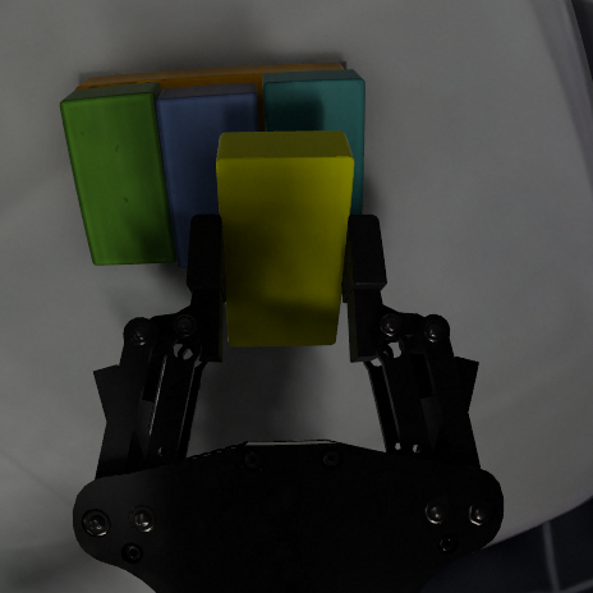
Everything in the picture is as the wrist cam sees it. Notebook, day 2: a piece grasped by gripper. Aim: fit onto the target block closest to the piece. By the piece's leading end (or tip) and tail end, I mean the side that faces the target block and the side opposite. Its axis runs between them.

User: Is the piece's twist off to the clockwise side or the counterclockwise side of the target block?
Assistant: clockwise
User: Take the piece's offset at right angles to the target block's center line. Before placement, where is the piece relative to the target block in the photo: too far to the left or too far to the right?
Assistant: It's too far to the right.
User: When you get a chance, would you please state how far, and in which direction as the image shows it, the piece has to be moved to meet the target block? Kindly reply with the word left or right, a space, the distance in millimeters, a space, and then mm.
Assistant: left 19.9 mm
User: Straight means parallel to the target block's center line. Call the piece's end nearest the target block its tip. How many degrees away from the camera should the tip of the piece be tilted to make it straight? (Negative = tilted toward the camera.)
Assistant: 6°
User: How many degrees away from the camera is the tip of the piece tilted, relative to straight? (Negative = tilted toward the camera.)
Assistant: -6°
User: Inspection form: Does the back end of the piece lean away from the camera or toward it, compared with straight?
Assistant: The back end leans 6° away from the camera.
